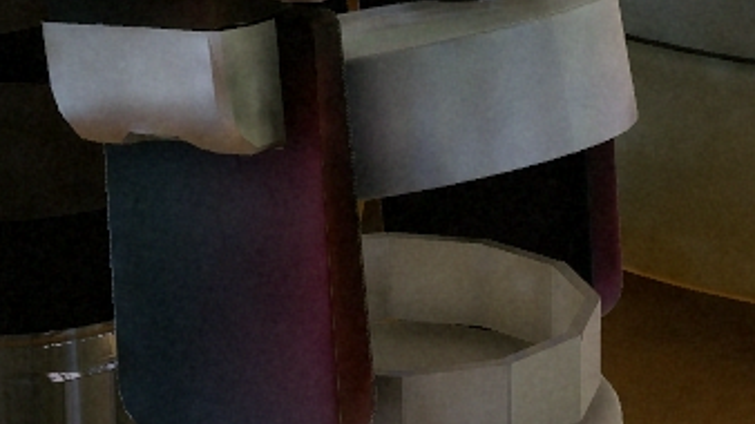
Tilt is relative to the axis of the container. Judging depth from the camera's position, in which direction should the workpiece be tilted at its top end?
Toward the camera's position
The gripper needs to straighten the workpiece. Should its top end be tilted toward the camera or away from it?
toward
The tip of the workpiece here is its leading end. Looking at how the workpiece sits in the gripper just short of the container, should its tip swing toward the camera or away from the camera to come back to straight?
Its tip should swing 11° away from the camera.
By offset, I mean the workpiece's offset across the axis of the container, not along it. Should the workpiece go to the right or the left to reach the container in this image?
The left
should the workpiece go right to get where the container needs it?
no
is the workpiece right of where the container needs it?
yes
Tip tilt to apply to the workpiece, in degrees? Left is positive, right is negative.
+10°
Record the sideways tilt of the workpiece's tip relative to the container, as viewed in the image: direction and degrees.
Right, 10°
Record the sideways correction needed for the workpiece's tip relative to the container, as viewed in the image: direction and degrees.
Left, 10°
